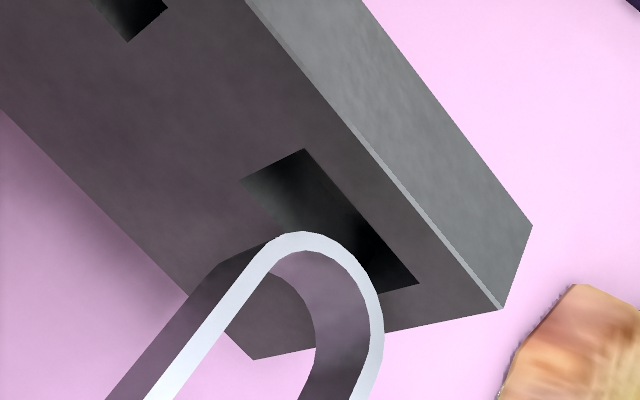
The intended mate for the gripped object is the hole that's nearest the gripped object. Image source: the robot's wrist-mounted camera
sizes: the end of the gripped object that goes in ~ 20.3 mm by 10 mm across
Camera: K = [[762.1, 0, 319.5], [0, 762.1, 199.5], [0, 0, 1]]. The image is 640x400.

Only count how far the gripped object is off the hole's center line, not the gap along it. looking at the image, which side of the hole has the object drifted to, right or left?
right
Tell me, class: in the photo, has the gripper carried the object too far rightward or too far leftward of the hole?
It has carried it too far rightward.
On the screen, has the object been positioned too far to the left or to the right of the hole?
It has been positioned too far to the right.
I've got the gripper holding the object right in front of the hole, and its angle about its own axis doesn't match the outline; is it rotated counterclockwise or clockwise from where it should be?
It's rotated 2° counterclockwise from where it should be.
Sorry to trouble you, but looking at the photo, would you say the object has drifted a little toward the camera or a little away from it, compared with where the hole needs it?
toward
